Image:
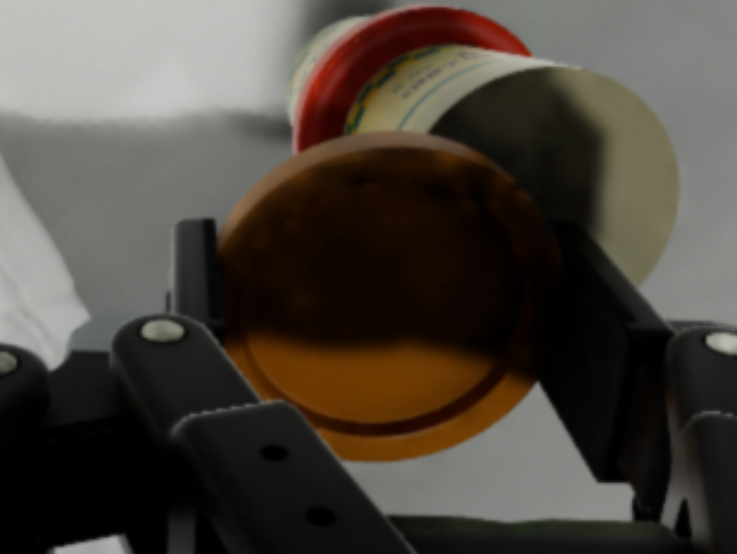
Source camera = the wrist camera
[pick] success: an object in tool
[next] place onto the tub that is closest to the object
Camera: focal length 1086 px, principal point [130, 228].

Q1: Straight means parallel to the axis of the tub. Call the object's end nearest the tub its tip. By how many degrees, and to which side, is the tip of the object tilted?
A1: 4° to the right

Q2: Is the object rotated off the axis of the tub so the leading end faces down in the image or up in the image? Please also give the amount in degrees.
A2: up, 8°

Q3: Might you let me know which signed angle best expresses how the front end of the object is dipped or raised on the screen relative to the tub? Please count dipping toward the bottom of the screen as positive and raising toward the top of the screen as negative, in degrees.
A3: -8°

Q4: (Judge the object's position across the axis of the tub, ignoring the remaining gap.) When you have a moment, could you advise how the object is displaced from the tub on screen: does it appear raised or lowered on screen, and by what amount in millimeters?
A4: Lowered, 11.0 mm

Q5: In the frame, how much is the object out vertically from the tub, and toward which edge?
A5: 11.0 mm, toward the bottom edge

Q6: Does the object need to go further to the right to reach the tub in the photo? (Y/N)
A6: Y
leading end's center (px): [376, 294]
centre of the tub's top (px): [538, 208]
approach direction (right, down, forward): [-0.03, -0.28, 0.96]
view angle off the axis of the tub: 27°
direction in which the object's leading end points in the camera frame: [0.04, -0.41, 0.91]
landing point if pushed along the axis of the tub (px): [366, 279]
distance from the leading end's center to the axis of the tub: 27.8 mm
